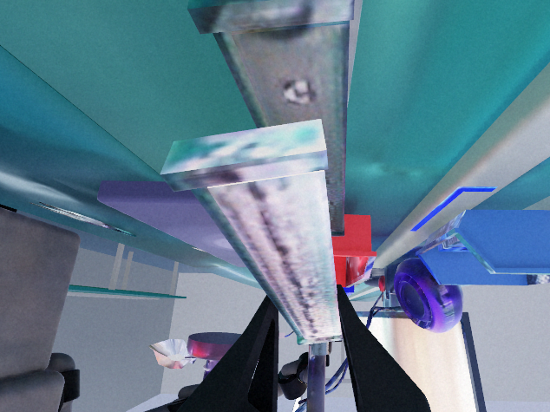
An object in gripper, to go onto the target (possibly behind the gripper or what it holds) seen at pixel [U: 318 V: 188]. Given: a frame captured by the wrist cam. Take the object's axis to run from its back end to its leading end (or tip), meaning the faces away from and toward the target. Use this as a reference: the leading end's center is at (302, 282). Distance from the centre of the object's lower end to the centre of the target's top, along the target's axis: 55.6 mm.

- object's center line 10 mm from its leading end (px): (303, 298)
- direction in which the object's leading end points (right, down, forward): [-0.09, -0.83, 0.55]
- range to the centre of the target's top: 15.0 cm
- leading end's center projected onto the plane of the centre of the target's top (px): (305, 194)
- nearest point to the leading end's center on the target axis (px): (317, 280)
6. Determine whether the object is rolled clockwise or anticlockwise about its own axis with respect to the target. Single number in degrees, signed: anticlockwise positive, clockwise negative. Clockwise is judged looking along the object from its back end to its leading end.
0
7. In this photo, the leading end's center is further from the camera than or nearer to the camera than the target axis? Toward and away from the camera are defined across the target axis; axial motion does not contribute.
further
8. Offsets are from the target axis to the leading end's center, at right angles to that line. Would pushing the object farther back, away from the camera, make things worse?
Yes
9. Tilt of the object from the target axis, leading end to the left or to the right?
left
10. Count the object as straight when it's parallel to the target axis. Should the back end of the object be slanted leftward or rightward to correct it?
It should be slanted leftward.
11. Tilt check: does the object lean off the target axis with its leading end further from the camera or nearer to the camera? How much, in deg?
further, 20°
